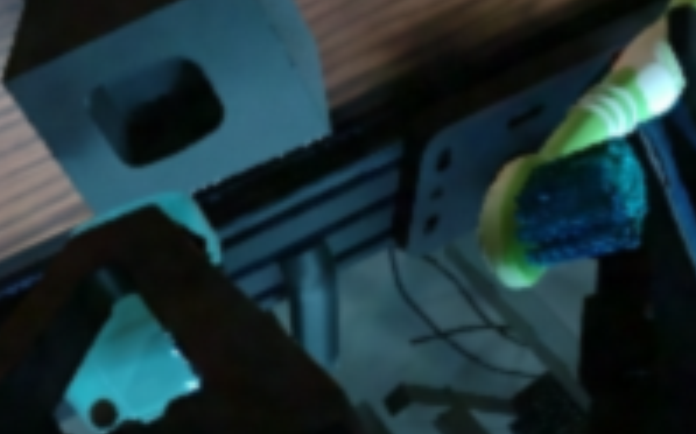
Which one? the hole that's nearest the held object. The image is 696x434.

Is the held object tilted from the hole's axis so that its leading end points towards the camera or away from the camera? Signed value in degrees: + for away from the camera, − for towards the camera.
0
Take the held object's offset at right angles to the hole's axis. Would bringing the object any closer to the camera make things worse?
No
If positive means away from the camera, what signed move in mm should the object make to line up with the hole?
-4.7 mm
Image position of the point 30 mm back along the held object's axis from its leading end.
(139, 360)
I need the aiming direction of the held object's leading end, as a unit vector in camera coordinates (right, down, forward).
[0.00, -0.52, 0.86]
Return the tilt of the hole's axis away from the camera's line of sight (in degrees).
31 degrees
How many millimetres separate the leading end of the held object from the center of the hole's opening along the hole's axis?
31.8 mm
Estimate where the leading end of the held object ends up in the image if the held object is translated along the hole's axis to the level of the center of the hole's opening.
(154, 132)
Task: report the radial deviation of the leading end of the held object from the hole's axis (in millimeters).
4.7 mm
